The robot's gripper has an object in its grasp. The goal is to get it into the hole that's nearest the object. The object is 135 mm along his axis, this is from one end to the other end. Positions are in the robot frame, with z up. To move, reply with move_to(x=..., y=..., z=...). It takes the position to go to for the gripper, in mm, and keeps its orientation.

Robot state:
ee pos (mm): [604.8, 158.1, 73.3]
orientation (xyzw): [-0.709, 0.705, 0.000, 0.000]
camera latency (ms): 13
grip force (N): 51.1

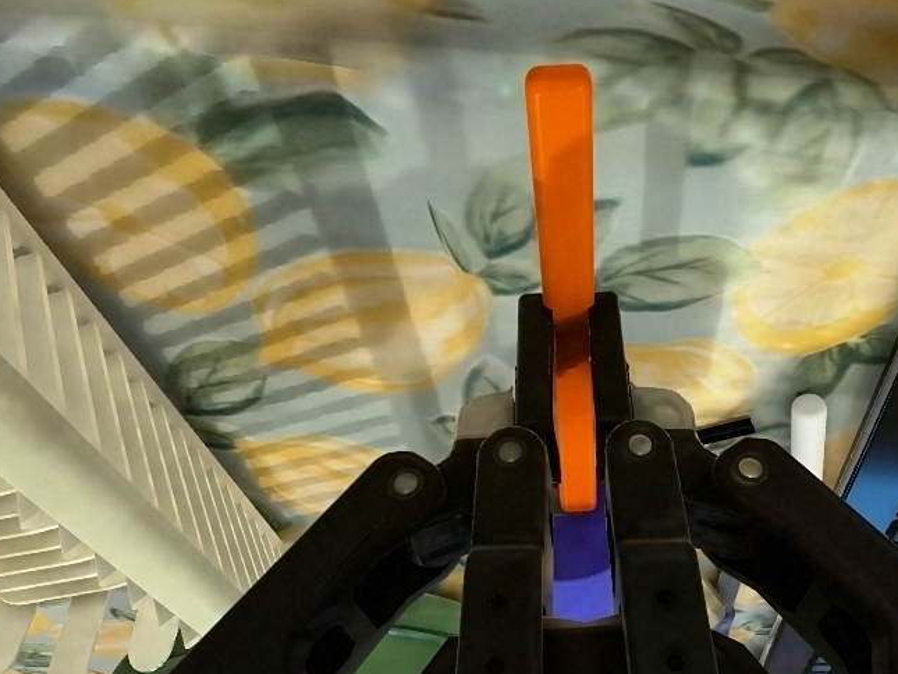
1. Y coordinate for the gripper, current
158.1 mm
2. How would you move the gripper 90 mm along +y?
move_to(x=604.8, y=248.1, z=73.3)
